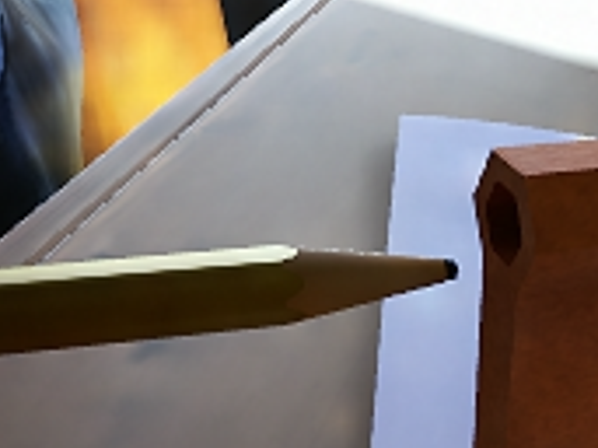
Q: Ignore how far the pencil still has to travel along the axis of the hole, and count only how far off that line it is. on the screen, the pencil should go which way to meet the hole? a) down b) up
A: b
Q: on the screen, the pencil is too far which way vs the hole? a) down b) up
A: a
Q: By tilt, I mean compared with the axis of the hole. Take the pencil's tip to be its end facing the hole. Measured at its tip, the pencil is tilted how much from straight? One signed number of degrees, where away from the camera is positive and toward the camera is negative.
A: -9.6°
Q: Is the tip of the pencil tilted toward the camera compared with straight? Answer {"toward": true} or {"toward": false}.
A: {"toward": true}
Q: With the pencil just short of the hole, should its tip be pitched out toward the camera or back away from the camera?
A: Back away from the camera
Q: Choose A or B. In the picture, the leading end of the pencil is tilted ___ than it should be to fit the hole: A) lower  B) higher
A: A
